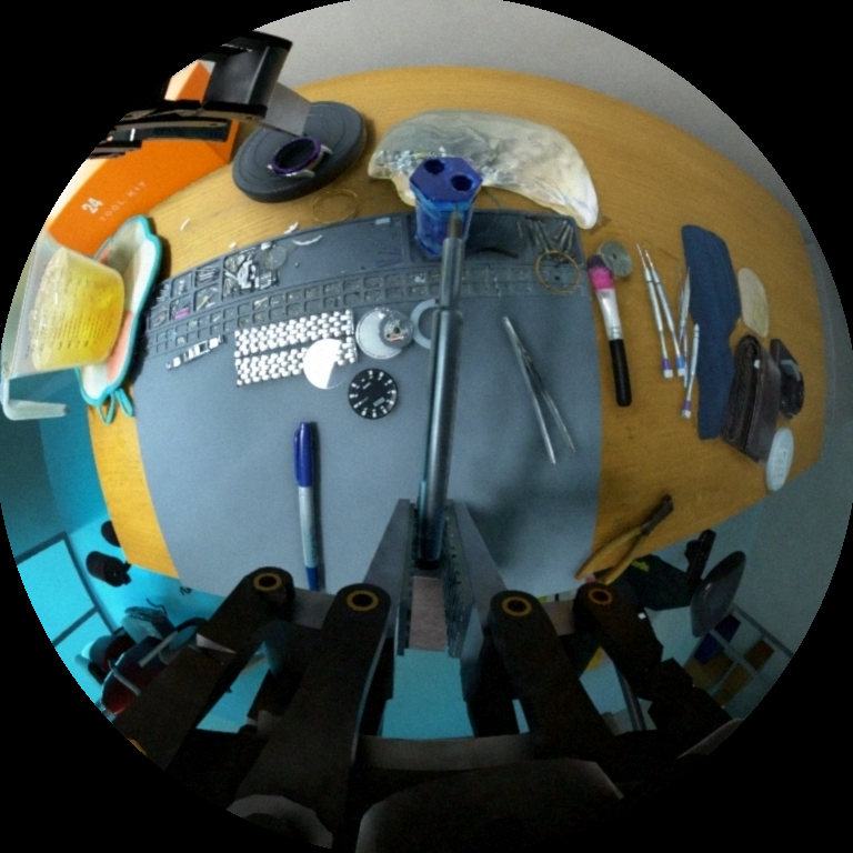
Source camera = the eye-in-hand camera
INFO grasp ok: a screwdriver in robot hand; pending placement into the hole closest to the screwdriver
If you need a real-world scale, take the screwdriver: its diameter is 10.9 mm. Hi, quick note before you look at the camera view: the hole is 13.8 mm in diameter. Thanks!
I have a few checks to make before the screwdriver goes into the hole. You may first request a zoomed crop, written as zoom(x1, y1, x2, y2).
zoom(340, 460, 490, 610)
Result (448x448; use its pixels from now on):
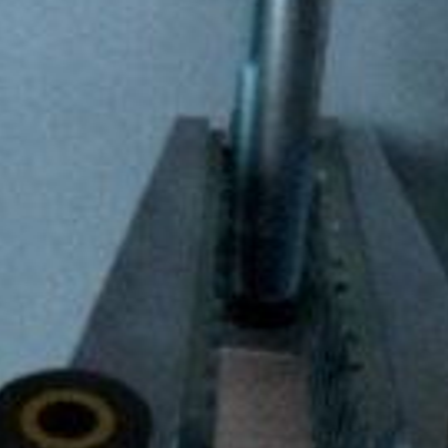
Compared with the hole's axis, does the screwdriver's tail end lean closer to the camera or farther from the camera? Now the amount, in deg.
2 deg closer
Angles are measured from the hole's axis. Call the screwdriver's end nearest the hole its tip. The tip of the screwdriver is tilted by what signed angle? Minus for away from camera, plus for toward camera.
-2°
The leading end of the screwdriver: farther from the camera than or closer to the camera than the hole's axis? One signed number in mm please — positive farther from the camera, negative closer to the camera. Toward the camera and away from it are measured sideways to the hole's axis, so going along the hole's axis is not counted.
-1.7
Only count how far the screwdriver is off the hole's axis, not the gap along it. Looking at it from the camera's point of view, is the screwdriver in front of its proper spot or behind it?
front
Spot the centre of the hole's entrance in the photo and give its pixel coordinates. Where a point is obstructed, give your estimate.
(258, 302)
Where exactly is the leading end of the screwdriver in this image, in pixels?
(259, 282)
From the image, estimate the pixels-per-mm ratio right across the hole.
7.0
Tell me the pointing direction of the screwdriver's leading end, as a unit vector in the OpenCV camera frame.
[-0.08, 0.98, 0.18]
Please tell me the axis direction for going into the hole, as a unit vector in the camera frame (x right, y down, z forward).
[-0.08, 0.99, 0.14]
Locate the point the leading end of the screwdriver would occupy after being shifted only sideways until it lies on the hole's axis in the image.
(261, 275)
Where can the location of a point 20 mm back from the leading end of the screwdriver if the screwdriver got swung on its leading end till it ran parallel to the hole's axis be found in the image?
(271, 155)
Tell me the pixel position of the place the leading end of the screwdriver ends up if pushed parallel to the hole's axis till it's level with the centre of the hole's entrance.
(257, 308)
